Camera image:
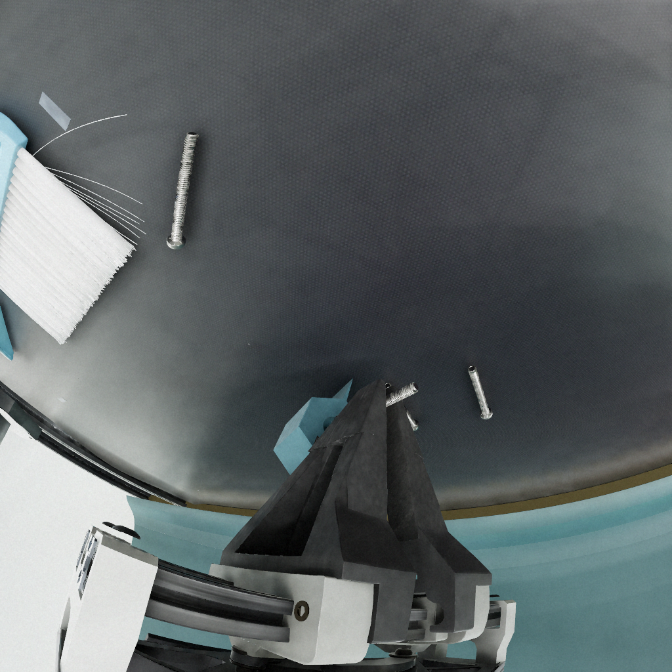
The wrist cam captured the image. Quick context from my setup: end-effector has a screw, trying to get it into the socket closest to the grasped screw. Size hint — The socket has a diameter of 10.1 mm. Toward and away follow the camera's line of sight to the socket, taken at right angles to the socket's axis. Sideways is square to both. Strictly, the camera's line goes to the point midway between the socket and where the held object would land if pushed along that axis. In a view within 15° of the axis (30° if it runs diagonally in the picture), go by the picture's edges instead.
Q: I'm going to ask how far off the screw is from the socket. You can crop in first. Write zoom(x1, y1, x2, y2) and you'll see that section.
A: zoom(280, 360, 380, 460)
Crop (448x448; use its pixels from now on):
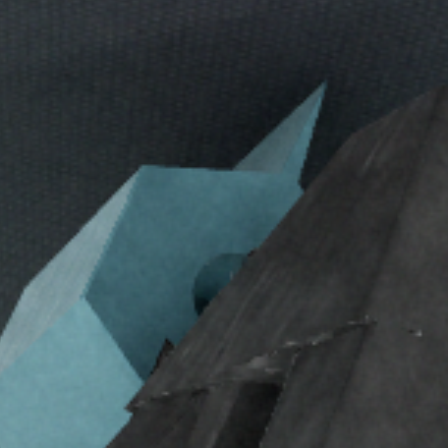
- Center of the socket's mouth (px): (240, 301)
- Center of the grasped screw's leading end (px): (250, 290)
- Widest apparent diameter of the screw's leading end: 73 px
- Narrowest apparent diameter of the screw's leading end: 50 px
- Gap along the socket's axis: 3 mm
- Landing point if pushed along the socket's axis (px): (238, 300)
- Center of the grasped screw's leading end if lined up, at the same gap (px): (253, 291)
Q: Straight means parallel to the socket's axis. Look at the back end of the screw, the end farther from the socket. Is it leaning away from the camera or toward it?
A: Away
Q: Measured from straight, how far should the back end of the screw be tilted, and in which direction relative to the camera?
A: 12°, toward the camera
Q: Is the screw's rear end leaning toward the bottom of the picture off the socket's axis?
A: Yes
